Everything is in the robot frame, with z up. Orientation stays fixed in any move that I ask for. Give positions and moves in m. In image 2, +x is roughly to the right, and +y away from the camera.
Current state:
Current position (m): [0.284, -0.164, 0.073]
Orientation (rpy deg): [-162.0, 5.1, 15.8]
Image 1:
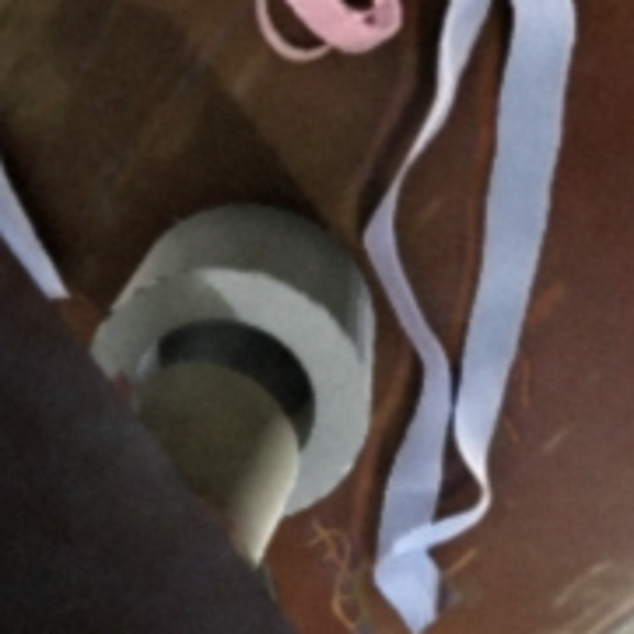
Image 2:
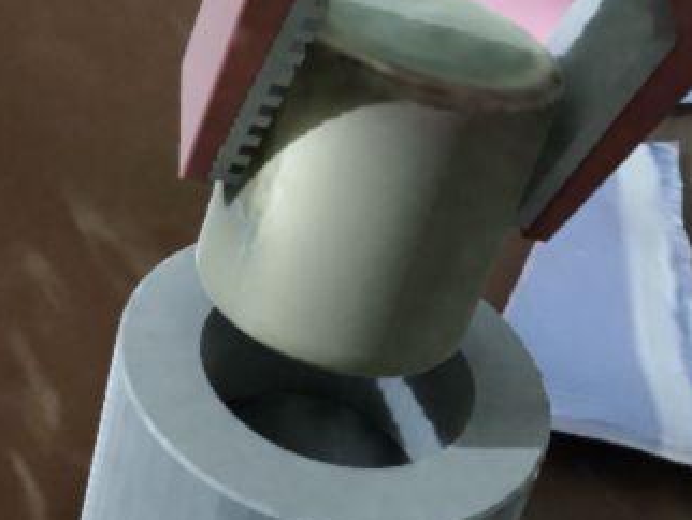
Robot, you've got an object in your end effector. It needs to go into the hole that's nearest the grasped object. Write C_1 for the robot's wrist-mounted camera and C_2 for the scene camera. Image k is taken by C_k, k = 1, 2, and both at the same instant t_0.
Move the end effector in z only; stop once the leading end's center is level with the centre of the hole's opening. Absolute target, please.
[0.284, -0.164, 0.064]
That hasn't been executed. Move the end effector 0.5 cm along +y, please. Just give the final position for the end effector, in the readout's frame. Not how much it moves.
[0.284, -0.159, 0.073]
